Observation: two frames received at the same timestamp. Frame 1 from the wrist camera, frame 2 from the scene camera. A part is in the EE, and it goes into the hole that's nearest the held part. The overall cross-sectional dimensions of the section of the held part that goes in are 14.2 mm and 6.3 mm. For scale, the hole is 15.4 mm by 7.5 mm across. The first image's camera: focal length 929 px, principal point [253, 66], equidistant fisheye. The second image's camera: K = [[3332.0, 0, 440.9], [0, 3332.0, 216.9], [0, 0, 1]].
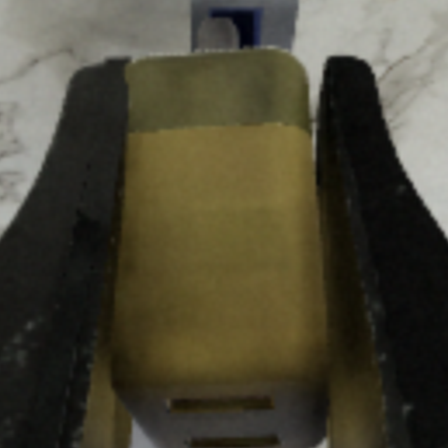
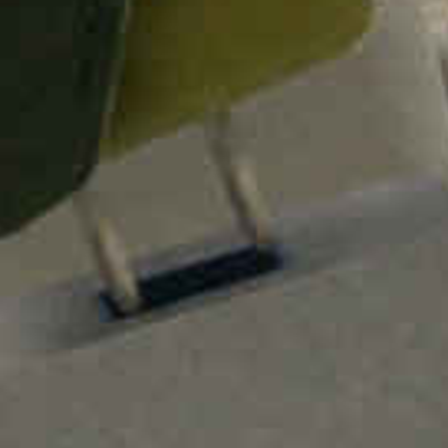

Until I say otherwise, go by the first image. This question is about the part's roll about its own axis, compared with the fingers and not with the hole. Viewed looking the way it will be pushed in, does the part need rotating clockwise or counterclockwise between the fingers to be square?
clockwise
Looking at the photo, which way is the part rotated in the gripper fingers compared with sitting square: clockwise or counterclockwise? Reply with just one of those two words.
counterclockwise
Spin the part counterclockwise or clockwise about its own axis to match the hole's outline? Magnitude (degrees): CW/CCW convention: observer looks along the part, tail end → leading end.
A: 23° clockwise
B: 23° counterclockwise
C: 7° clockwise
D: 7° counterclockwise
C
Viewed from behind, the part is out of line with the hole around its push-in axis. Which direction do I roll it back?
Clockwise
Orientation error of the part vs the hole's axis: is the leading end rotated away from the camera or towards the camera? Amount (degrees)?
5° away
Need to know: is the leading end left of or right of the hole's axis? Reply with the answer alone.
left
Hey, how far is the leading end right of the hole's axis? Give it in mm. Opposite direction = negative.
-2.1
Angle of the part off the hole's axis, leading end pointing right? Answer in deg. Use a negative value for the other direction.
0
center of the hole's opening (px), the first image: [234, 39]
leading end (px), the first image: [221, 45]
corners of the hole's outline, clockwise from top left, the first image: [211, 11], [259, 11], [255, 65], [211, 64]
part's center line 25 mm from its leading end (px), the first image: [223, 178]
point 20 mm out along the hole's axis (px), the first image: [235, 149]
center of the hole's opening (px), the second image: [192, 280]
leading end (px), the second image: [195, 275]
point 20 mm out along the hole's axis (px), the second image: [133, 63]
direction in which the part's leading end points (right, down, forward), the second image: [0.31, 0.88, 0.36]
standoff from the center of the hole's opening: 1.1 mm
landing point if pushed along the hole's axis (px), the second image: [198, 287]
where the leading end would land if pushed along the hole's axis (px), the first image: [221, 39]
